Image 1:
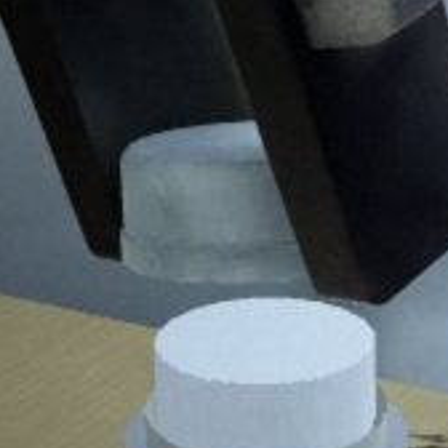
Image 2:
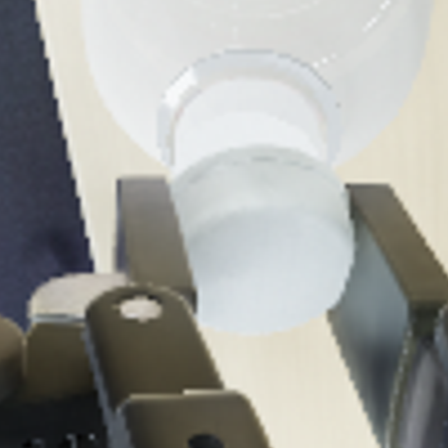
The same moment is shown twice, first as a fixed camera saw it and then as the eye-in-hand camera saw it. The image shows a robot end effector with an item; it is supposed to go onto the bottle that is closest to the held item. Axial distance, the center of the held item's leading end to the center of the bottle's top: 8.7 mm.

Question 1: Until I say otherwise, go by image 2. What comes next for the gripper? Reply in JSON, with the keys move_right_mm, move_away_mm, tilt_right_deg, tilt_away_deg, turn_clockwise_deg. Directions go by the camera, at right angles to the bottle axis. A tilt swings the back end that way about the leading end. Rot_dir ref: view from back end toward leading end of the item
{"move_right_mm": -1.0, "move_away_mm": -1.4, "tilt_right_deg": -8, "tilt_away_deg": -6, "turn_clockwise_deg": 0}
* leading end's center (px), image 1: (265,252)
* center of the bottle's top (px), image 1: (266,337)
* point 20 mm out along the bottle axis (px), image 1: (262,151)
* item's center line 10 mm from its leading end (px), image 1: (259,154)
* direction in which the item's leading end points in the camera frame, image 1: [0.02, 0.97, 0.24]
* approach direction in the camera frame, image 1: [-0.05, 0.92, 0.38]
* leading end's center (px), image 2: (251,217)
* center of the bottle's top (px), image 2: (245,173)
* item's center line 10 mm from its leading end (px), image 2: (258,267)
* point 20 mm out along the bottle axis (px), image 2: (241,259)
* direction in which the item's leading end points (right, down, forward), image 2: [0.01, -0.70, 0.72]
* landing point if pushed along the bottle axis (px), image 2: (252,181)
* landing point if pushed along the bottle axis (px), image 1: (266,330)
